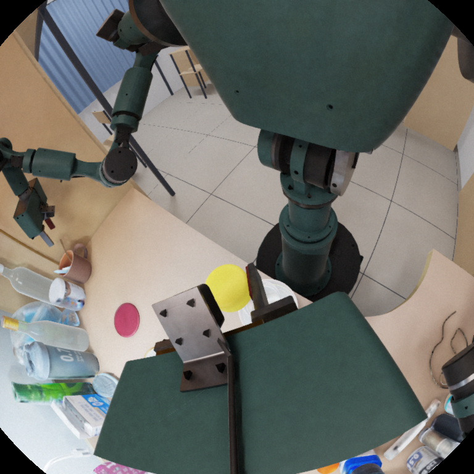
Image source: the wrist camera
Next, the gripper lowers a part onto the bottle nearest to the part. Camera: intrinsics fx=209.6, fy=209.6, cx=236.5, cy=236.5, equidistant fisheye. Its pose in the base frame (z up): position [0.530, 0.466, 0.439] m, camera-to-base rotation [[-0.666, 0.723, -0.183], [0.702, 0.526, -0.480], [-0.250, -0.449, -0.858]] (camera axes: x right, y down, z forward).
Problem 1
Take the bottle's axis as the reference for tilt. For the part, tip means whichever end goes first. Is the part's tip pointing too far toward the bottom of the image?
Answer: Yes
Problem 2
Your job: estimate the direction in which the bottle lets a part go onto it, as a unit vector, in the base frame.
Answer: [0.00, 0.00, -1.00]
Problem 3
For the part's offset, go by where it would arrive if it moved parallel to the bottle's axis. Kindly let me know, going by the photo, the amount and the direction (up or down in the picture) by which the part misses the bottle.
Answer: Up, 7 mm
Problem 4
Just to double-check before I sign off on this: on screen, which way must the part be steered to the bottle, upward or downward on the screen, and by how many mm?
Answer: Downward, 7 mm
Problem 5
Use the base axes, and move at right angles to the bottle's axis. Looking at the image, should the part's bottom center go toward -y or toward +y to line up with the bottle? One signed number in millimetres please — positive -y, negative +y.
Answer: -22
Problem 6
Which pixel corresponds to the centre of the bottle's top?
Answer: (260, 299)
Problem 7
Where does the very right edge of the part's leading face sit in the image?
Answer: (253, 288)
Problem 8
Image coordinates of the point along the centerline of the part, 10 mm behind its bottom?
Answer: (227, 287)
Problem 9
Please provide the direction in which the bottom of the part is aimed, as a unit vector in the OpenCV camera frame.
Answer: [0.36, 0.53, 0.77]
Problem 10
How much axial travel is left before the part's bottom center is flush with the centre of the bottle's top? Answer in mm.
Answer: Hard to tell from nearly end-on: probably 4 to 24 mm. A look from the side would help.
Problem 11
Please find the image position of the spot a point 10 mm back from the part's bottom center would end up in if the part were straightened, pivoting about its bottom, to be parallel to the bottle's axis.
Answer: (228, 288)
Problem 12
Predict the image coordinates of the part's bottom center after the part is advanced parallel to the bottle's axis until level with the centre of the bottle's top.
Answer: (235, 293)
